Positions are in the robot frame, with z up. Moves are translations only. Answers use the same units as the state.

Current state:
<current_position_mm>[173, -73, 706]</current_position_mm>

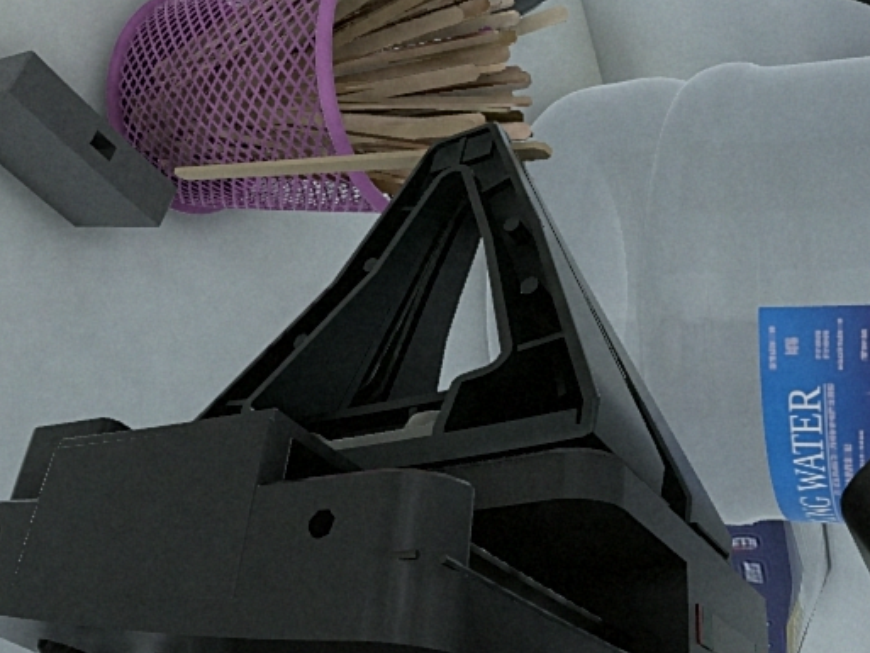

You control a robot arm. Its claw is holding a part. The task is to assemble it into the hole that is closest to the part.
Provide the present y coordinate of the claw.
-73 mm
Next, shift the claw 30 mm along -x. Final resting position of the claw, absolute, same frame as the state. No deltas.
[143, -73, 706]
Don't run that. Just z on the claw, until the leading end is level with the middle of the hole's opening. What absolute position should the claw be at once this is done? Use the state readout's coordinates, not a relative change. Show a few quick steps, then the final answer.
Now at [173, -73, 706]
Move by [0, 0, -23]
x: 173 + 0 = 173
y: -73 + 0 = -73
z: 706 - 23 = 683
Answer: [173, -73, 683]
